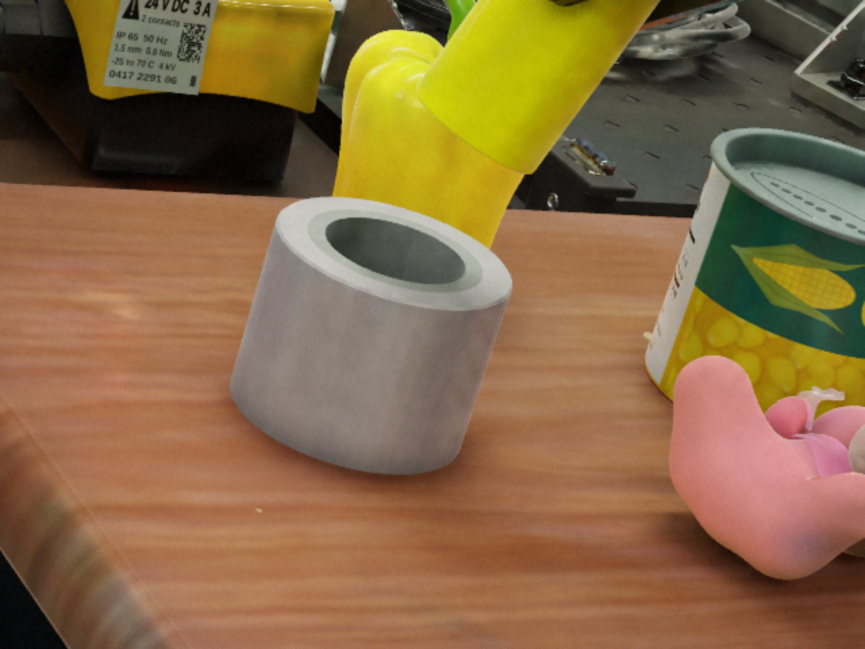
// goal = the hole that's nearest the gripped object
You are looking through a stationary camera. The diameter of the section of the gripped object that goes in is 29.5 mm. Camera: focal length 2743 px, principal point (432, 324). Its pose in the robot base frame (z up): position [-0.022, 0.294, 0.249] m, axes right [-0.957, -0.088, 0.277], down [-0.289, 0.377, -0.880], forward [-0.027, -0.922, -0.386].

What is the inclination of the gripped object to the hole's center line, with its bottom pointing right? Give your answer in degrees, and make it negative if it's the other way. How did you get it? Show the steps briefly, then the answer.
Bottom at (473, 130)
20 mm back along its center line: (531, 51)
If it were straight, that would be at (502, 39)
The difference has a component of 31.3 px right
At about 5.02 px/mm, that's 31.3 / 5.02 = 6.2 mm
Its rear end leans asin(6.2 / 20) = 18° that way, so its bottom points left
Answer: -18
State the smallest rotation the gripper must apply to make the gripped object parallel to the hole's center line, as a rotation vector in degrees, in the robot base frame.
[-6, 18, 0]
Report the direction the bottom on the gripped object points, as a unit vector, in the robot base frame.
[0.31, 0.10, -0.94]
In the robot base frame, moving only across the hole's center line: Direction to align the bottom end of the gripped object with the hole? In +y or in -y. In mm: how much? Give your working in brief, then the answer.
Move right ≈ -8.1 mm, along [-1.00, 0.01, 0.00]
Move away from the camera ≈ 7.2 mm, along [-0.01, -1.00, 0.00]
y: -8.1 × 0.01 + 7.2 × -1.0 = -7.3 mm
Answer: -y, 7.3 mm
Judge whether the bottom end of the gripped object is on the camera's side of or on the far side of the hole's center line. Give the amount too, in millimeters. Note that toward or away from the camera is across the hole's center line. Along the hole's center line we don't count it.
Camera's side, 7.2 mm
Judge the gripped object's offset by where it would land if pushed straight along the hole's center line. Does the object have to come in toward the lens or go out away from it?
out
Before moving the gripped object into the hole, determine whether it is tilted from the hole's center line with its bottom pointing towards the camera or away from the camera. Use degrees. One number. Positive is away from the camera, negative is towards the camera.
-6
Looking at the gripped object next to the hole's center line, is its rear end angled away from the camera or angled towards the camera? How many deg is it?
Away, 6°
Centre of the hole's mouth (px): (395, 250)
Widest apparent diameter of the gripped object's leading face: 145 px
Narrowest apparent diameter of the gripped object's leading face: 29 px
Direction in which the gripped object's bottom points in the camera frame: [-0.57, 0.78, 0.26]
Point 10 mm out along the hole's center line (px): (408, 207)
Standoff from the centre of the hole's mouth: 32.5 mm
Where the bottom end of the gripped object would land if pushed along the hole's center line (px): (429, 274)
